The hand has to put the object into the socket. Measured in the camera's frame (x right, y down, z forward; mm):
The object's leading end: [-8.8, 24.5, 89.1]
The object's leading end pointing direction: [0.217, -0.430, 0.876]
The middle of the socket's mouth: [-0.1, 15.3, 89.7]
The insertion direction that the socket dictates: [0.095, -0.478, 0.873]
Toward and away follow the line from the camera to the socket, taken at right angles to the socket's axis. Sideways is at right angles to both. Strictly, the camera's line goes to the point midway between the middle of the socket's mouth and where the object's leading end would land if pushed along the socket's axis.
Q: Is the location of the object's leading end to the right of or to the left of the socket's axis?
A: left

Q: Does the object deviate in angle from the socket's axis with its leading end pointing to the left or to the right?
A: right

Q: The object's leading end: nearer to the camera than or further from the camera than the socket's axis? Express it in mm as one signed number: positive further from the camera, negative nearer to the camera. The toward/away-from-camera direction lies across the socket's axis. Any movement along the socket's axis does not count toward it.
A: 9.1

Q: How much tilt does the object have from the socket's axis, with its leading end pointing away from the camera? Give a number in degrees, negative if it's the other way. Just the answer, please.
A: 1
